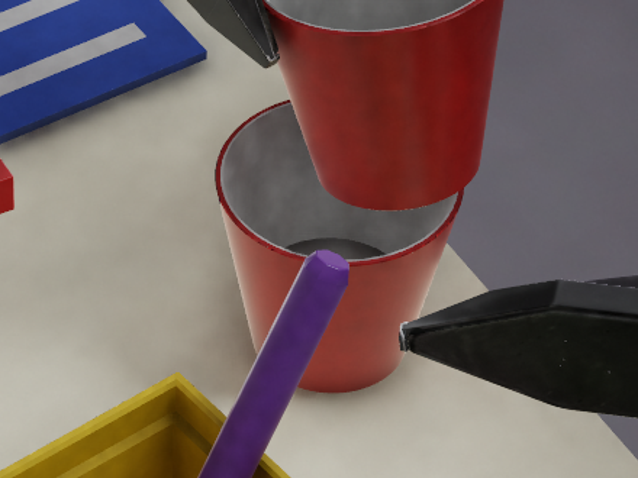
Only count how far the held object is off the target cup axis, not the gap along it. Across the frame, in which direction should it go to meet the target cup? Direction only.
left

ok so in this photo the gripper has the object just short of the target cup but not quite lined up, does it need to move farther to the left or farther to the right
farther to the left

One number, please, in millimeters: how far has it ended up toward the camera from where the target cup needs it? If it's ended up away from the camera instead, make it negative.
+2 mm

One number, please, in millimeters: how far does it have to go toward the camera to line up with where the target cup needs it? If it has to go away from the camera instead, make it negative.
-2 mm

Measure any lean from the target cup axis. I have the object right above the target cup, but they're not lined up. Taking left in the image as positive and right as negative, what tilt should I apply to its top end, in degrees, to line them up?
-8°

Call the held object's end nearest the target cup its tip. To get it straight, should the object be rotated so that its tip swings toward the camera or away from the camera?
Away from the camera

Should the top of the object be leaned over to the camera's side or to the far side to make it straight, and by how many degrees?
To the camera's side, 9 degrees.
